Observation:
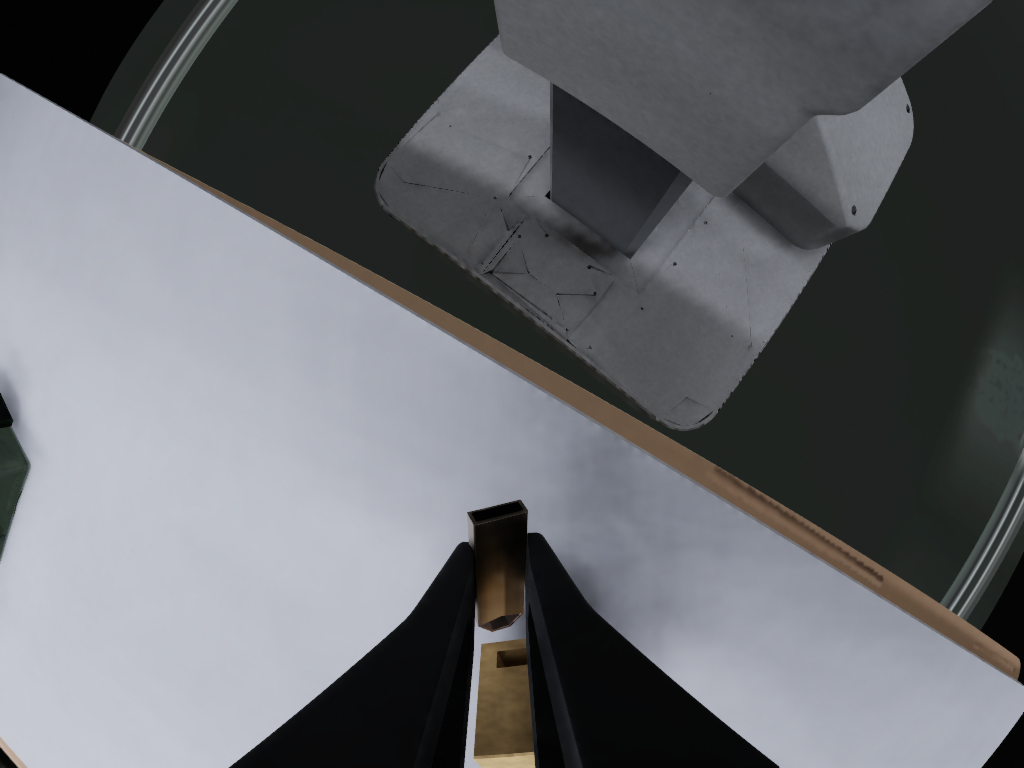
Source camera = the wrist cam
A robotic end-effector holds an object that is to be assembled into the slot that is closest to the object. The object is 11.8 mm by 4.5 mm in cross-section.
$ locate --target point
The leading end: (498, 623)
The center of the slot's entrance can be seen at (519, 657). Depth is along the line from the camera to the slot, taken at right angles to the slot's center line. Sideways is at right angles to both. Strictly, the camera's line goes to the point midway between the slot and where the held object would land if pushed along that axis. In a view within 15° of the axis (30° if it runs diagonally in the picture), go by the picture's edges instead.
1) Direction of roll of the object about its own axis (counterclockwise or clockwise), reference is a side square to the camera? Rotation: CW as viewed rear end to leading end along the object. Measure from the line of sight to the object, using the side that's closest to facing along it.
Counterclockwise

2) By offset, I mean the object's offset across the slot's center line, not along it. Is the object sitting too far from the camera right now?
No

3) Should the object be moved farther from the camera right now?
Yes

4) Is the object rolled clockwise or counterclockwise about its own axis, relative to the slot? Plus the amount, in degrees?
Counterclockwise, 23°

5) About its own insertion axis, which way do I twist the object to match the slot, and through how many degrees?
Clockwise, through 23 degrees.

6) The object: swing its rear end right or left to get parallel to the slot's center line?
Left

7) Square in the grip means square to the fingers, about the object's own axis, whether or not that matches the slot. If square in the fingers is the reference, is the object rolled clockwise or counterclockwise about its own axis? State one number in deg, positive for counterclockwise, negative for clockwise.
+22

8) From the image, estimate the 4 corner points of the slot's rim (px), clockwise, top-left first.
(497, 651), (541, 645), (542, 662), (496, 668)

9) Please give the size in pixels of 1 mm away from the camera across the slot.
2.8

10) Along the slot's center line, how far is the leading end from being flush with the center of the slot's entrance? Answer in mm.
22.1 mm

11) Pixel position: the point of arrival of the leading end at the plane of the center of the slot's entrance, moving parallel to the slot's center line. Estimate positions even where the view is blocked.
(520, 667)

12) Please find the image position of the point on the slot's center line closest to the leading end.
(497, 612)
